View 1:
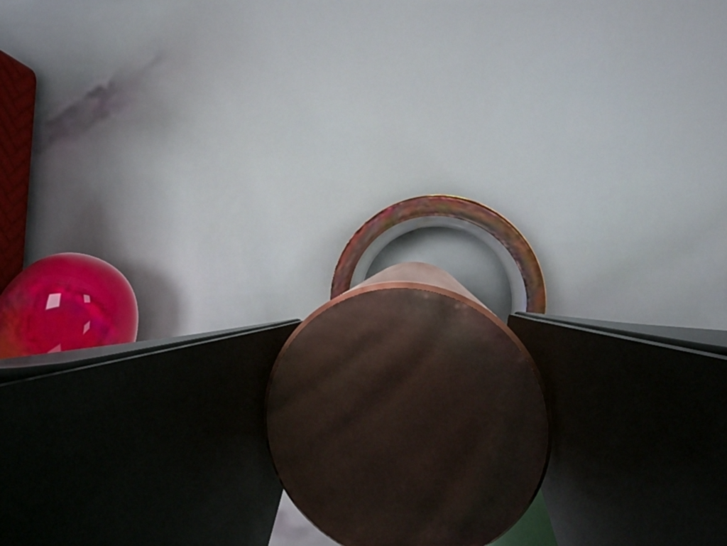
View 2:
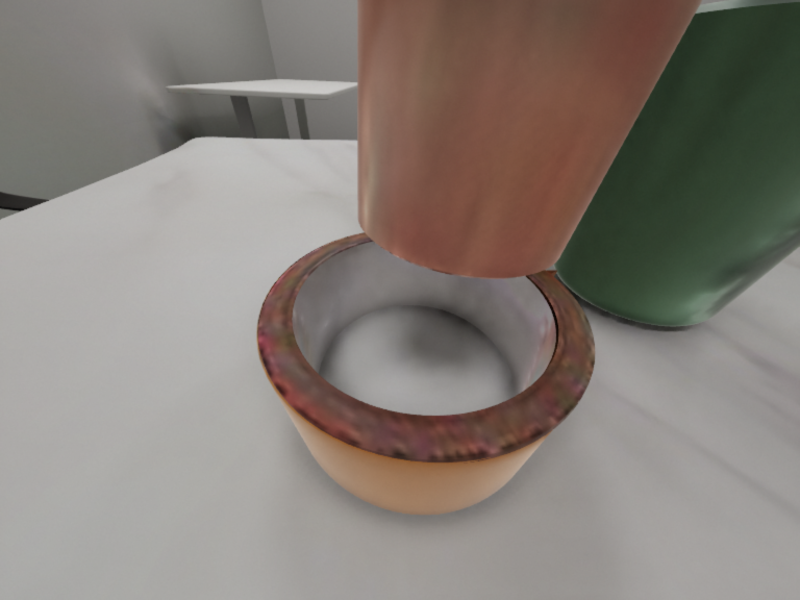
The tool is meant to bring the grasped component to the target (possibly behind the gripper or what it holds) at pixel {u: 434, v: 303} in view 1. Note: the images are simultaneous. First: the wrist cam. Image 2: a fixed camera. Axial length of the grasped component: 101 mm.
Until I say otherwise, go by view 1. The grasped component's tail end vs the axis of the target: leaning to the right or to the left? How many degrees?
1° right

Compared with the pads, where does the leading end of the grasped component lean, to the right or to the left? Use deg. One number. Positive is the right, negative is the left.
+1

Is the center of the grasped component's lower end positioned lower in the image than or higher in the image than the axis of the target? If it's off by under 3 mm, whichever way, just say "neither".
Lower

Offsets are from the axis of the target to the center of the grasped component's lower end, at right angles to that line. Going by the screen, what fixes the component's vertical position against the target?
Bring it higher

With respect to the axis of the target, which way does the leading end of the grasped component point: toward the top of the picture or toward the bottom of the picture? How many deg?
4° up

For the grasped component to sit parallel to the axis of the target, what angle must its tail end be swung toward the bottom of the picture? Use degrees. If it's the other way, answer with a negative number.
-4
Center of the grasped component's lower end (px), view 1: (413, 318)
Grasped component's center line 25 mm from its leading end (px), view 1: (411, 330)
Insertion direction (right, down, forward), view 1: [0.15, 0.02, 0.99]
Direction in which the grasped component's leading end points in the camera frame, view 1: [0.14, -0.05, 0.99]
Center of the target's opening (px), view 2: (423, 296)
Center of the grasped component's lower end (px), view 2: (456, 224)
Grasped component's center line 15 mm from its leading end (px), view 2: (475, 147)
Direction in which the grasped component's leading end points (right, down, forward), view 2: [-0.10, 0.76, 0.64]
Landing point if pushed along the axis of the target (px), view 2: (440, 314)
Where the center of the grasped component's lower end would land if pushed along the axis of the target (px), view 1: (416, 313)

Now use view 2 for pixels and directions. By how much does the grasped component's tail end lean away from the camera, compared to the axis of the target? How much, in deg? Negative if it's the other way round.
+1

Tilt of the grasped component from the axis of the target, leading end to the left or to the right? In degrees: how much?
4° left

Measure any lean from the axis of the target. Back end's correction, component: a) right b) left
b
